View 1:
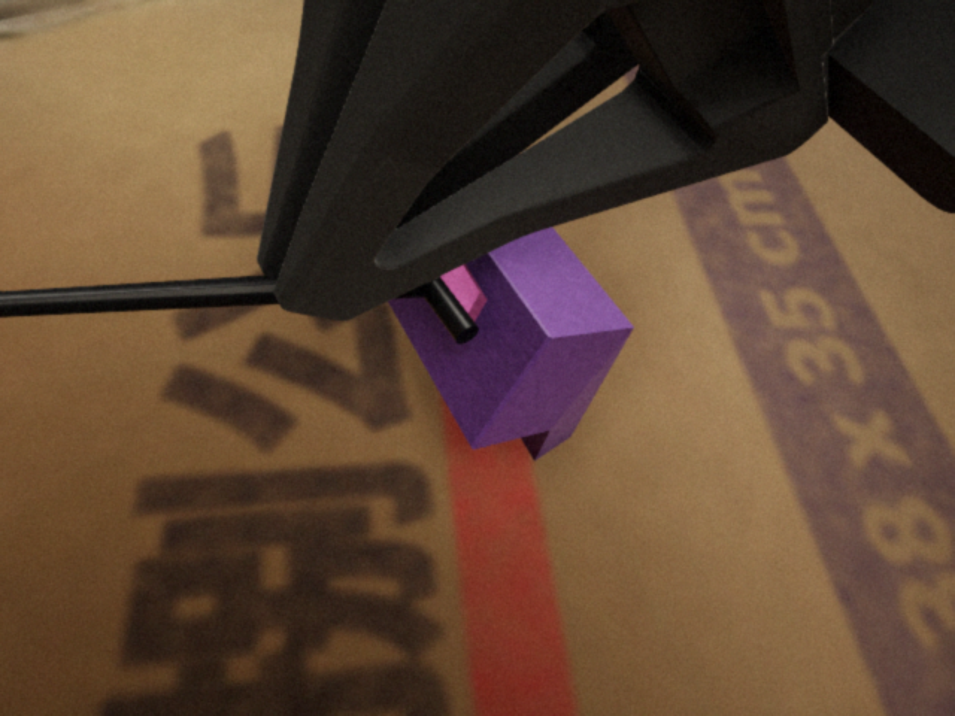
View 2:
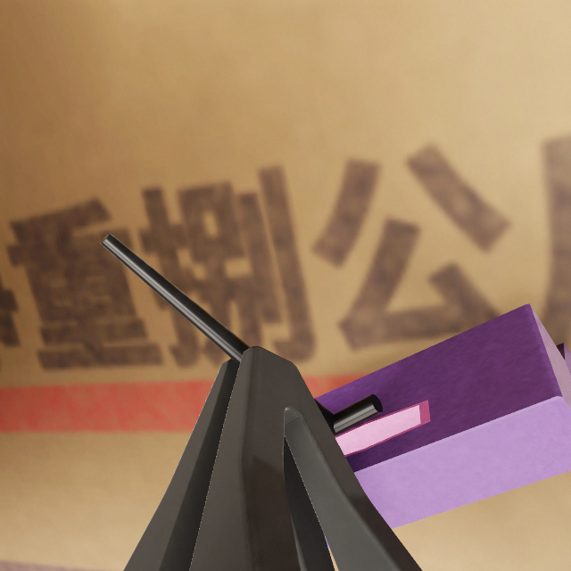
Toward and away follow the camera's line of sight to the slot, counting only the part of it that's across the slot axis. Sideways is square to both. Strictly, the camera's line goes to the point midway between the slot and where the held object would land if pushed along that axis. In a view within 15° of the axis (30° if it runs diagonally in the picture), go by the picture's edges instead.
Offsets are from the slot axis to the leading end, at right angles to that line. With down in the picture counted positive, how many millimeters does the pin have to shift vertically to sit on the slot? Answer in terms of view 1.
-6 mm

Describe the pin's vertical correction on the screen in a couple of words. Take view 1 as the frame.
Move it up

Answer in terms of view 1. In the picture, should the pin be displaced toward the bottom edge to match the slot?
No

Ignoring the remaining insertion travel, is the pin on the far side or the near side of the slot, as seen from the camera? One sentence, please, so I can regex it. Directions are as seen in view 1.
It is on the near side.

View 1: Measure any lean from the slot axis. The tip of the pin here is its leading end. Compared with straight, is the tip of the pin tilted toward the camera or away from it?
The tip is tilted 7° away from the camera.

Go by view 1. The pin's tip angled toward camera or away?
away

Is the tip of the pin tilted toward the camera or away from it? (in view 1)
away
